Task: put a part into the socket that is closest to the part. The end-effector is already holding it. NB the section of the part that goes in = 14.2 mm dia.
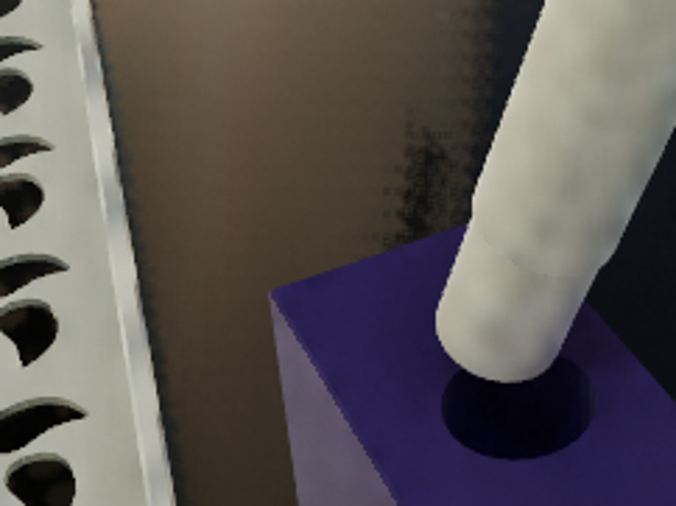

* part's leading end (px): (495, 336)
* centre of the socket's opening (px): (518, 401)
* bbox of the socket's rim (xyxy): [440, 349, 595, 459]
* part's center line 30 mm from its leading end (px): (587, 121)
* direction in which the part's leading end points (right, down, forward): [-0.33, 0.74, 0.59]
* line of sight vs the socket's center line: 45.6 deg
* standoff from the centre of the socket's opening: 4.9 mm
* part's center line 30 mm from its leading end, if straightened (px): (486, 82)
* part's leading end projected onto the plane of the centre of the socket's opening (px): (496, 372)
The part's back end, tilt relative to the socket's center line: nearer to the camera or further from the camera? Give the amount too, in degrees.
nearer, 8.6 deg
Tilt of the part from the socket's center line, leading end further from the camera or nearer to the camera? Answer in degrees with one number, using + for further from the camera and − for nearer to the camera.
8.6
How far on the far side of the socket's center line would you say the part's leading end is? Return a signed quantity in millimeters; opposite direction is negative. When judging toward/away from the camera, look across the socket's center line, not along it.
4.4
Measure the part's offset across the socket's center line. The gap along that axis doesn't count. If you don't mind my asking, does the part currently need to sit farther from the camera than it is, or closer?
closer
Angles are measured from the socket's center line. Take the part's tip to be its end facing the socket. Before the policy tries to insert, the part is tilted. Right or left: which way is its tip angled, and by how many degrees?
Left, 17.0 degrees
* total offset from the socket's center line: 4.9 mm
